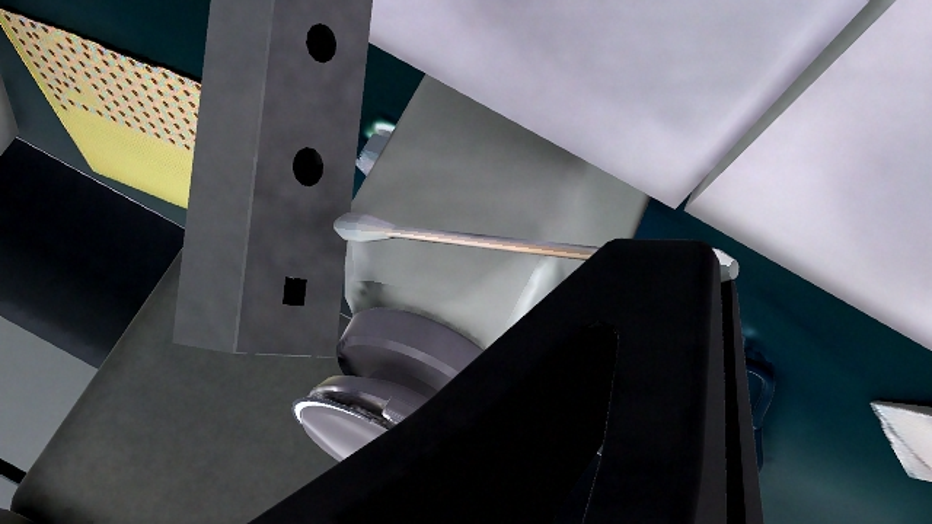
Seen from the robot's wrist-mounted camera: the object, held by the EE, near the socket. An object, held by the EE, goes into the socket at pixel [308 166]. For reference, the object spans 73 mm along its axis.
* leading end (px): [338, 225]
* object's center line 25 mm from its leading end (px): [445, 237]
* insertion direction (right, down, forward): [-0.74, -0.04, 0.68]
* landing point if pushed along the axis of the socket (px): [332, 225]

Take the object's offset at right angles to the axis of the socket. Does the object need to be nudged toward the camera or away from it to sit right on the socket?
Toward it

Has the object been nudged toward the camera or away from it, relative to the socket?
Away from it

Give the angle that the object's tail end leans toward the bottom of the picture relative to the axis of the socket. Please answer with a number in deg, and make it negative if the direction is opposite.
+3

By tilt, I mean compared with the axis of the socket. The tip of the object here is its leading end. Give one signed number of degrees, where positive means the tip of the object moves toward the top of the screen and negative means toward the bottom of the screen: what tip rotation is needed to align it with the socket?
-3

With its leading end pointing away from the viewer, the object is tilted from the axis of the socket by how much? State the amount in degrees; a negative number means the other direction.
+2
